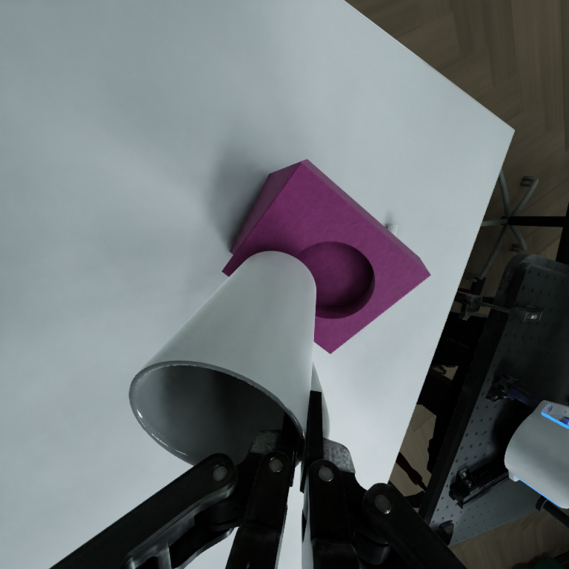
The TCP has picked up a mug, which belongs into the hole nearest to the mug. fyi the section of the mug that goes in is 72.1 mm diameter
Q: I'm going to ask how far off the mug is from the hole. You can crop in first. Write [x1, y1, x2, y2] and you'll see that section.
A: [100, 170, 440, 510]
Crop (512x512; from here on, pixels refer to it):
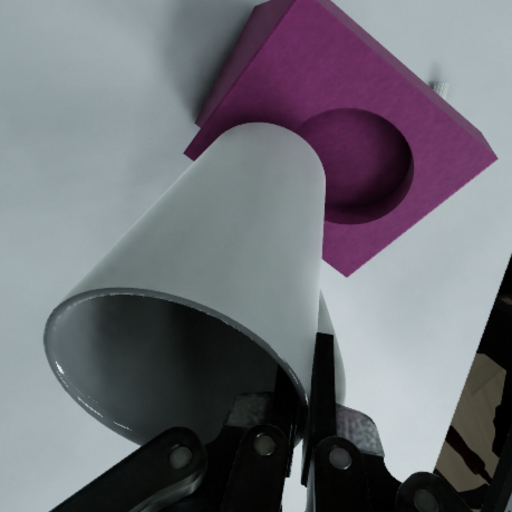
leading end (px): (264, 179)
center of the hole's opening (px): (345, 170)
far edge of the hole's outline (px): (326, 221)
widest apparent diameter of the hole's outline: 132 px
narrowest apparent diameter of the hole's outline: 116 px
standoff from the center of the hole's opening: 10.3 mm
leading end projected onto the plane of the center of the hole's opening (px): (268, 170)
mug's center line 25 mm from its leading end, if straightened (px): (253, 201)

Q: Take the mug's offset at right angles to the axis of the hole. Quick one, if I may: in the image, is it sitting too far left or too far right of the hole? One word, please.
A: left

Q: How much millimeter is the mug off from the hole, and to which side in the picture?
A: 42.5 mm to the left

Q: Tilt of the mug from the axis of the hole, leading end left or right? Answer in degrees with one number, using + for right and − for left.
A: -1

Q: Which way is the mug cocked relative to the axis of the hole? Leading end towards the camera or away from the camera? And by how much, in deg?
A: 2 degrees towards

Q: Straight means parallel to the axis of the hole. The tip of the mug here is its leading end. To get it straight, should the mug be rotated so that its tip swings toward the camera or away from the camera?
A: Away from the camera

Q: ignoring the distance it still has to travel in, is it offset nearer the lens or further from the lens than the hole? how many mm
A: further from the lens, 15.6 mm

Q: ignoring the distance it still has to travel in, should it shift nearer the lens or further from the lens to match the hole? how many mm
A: nearer the lens, 15.6 mm
